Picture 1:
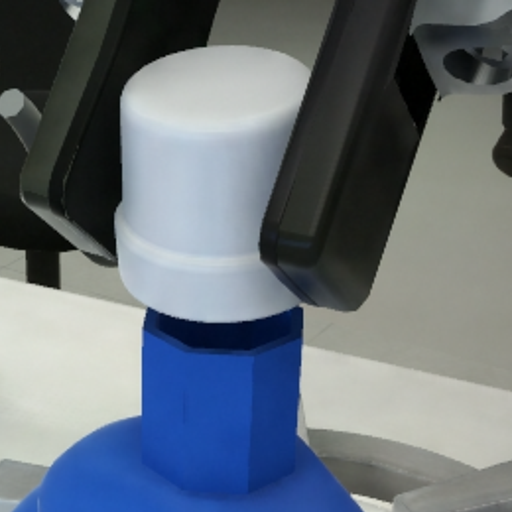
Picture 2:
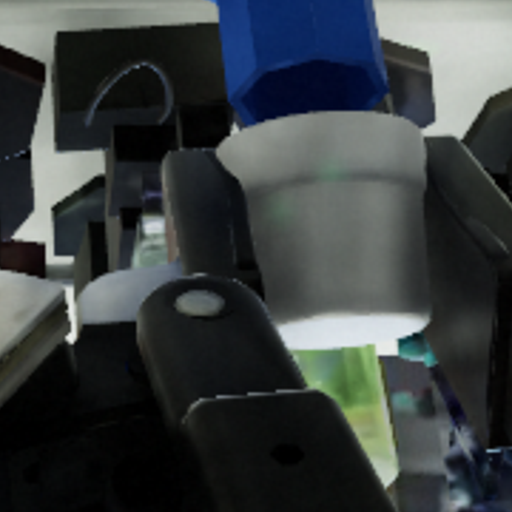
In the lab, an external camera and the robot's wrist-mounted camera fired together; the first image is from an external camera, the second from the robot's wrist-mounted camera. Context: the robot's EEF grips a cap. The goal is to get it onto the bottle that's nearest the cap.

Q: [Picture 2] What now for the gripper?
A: Tilt the cap's back end 9 deg toward the camera, pivoting on its leading end. Then guide it straight on.
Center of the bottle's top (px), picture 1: (223, 318)
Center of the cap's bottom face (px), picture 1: (226, 262)
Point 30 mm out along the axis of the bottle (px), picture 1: (232, 73)
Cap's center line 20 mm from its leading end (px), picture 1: (219, 108)
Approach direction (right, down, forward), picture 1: [0.02, 0.89, 0.46]
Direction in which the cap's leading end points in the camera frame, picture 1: [0.10, 0.81, 0.58]
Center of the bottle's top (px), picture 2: (308, 95)
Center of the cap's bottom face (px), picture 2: (317, 146)
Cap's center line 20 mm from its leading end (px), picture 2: (335, 307)
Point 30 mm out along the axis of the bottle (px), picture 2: (342, 322)
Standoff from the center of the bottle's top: 7.3 mm
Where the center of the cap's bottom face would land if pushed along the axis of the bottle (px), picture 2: (309, 94)
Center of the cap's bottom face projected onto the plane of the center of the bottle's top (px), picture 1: (224, 317)
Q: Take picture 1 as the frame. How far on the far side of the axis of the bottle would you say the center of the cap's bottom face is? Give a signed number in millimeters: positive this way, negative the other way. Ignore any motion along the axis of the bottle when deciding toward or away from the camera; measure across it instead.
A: 0.1
